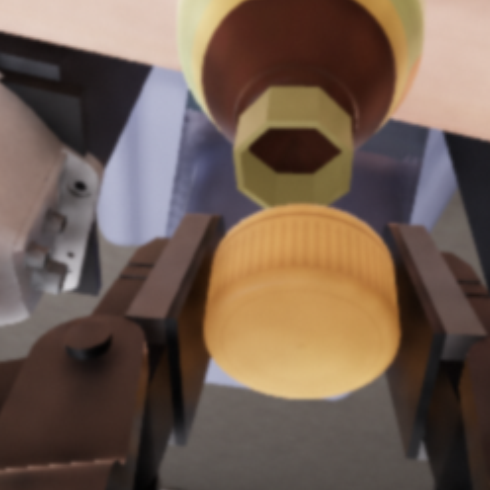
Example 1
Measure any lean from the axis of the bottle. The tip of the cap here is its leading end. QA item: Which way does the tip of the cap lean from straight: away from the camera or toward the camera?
The tip leans 8° away from the camera.
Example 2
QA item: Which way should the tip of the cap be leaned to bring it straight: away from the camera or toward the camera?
The tip should be leaned 8° toward the camera.
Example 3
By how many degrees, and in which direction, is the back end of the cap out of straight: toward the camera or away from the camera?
8°, toward the camera
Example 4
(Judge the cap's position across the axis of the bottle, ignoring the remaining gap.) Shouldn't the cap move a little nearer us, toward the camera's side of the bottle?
Yes
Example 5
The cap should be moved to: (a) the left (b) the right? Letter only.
a
